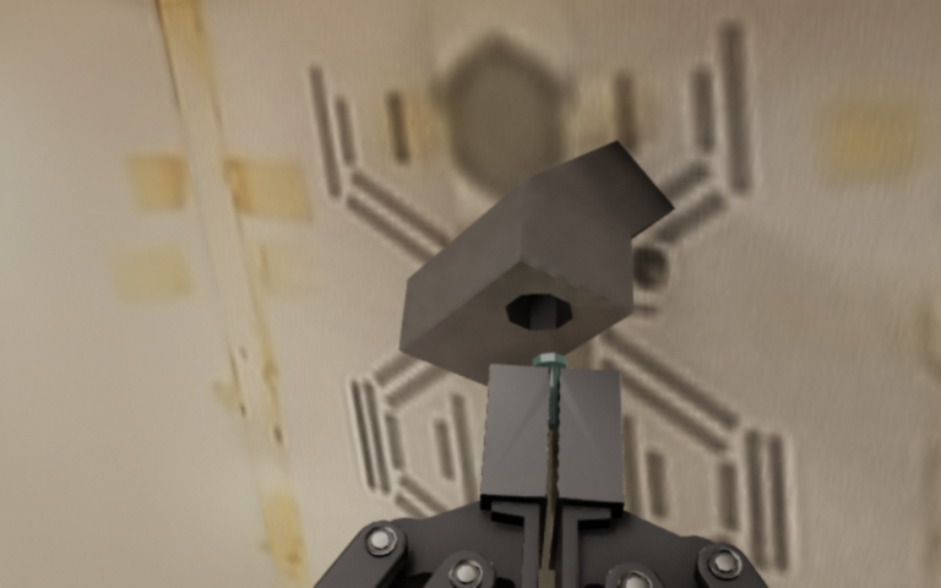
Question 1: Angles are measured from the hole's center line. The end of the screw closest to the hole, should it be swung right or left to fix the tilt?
It should be swung right.
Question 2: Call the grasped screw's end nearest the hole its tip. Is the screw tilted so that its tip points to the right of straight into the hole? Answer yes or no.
no
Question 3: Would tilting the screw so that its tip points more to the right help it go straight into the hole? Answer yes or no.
yes
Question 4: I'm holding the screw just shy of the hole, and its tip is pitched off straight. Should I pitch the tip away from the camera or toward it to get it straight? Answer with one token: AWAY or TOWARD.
AWAY
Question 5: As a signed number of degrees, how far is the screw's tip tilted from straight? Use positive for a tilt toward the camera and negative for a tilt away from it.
+4.9°
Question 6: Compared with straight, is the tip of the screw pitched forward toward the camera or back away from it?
The tip is pitched forward toward the camera.
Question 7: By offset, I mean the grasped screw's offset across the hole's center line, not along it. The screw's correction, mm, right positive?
-1.6 mm
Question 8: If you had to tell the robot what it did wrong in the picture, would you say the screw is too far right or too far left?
I'd say it's too far right.
